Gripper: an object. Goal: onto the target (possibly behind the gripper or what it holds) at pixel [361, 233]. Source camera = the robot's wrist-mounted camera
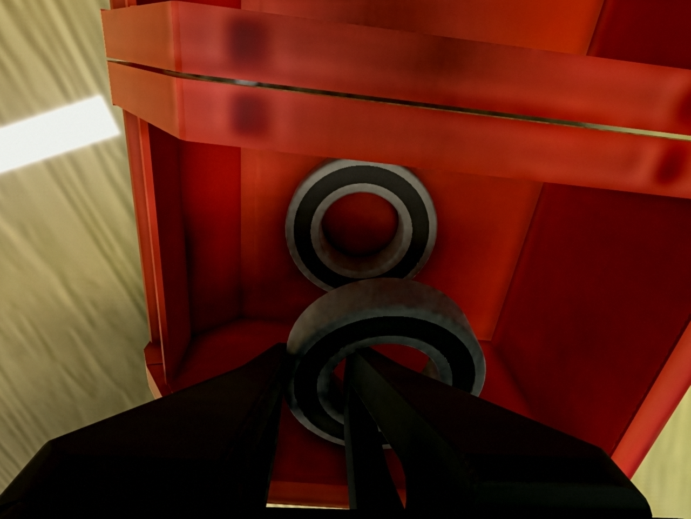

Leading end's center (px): [379, 353]
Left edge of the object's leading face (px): [288, 365]
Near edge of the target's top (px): [350, 155]
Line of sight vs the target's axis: 22 degrees
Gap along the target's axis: 37.7 mm
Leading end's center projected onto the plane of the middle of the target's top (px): [370, 290]
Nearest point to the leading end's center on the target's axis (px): [367, 284]
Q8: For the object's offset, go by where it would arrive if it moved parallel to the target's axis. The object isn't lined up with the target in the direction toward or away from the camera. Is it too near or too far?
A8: Too far
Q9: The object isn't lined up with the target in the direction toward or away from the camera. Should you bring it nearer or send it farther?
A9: Nearer
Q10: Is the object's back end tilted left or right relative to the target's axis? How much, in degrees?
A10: Right, 1 degree
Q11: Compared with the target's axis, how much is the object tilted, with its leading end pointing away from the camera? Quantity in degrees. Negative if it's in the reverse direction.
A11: -5
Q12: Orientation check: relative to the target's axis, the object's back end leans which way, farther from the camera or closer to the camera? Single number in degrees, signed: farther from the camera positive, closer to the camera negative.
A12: 5
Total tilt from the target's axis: 5 degrees
